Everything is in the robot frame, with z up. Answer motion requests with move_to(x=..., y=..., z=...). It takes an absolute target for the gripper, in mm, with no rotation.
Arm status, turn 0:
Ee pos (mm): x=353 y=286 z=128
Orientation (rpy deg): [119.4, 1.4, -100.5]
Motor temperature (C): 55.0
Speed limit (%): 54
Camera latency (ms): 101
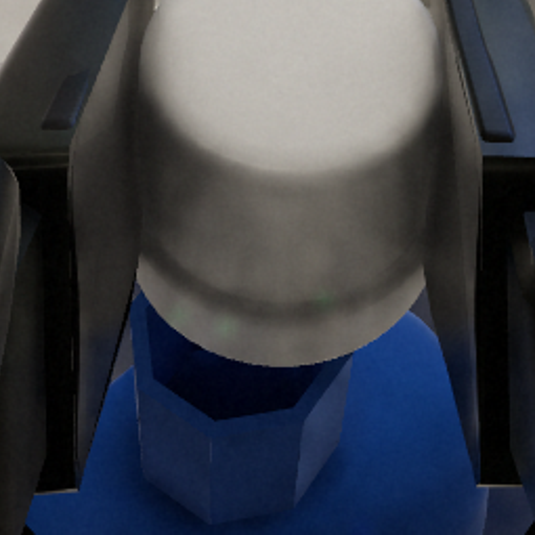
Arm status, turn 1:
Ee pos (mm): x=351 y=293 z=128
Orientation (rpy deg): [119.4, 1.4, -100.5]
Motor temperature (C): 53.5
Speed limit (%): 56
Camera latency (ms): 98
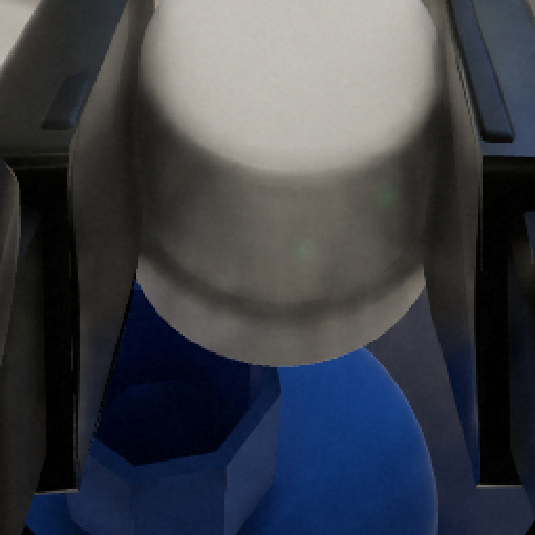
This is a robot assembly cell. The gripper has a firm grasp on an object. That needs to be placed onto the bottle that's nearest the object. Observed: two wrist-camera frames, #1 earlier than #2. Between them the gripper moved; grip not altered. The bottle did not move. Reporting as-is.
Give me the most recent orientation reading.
[119.4, 1.4, -100.5]

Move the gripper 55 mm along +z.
move_to(x=351, y=293, z=183)

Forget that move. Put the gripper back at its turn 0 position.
move_to(x=353, y=286, z=128)
